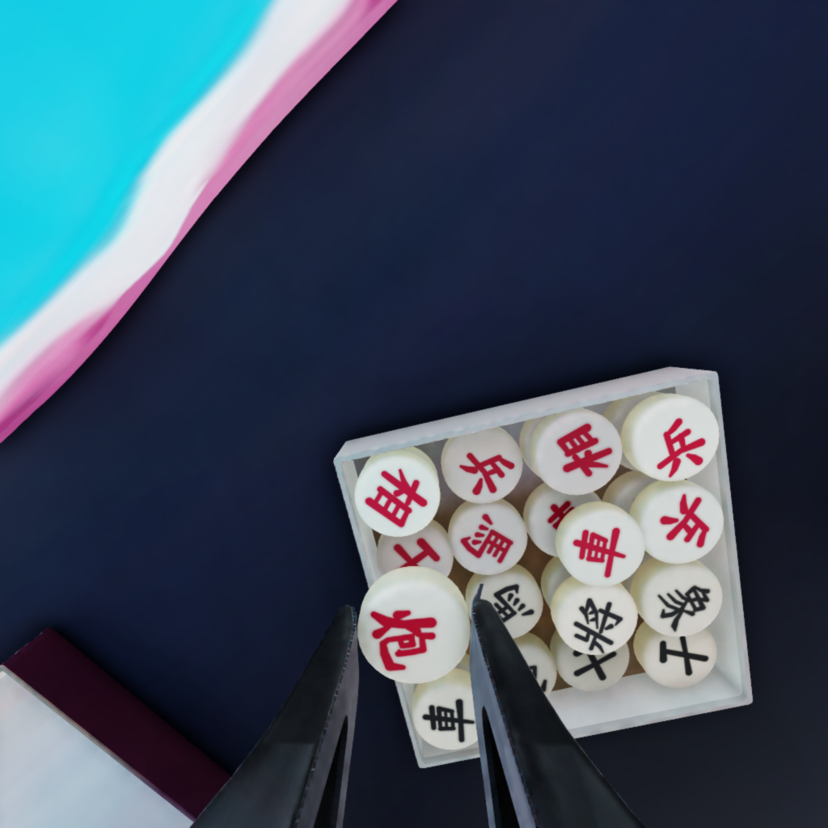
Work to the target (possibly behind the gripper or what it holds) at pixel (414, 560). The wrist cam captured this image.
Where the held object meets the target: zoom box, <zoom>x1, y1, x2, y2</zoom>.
<zoom>280, 470, 540, 730</zoom>
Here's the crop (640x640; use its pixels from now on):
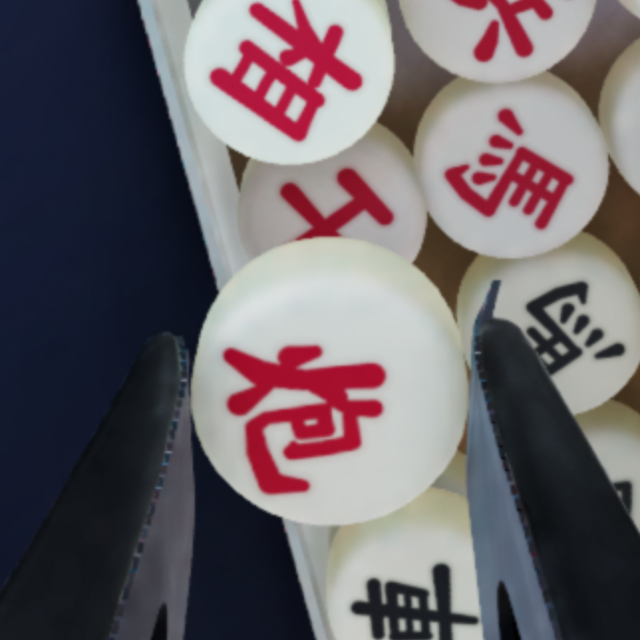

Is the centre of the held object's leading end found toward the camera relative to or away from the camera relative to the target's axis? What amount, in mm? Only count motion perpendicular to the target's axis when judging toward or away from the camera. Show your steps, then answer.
Leading end at [330, 349], target at [331, 224]
Gap along the axis ≈ 35.6 mm
Pushed straight on, it lands at [330, 182]
Its miss has a component of 42.0 px toward the camera
Scale that way ≈ 6.75 px/mm
Offset = 42.0 / 6.75 = 6.2 mm
Answer: toward, 6.2 mm

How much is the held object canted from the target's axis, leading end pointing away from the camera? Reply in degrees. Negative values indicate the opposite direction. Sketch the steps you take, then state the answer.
If it were straight, the held object would be seen about 36° from end-on
It's seen about 35° from end-on
Its back end leans 36 - 35 = 1° toward the camera, so its leading end points away from the camera
Answer: 1
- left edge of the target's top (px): [237, 223]
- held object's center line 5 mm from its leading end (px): [329, 381]
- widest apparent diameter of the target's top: 188 px
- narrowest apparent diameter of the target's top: 171 px
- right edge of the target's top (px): [426, 224]
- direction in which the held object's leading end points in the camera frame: [0.01, -0.16, 0.99]
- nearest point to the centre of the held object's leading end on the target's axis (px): [331, 403]
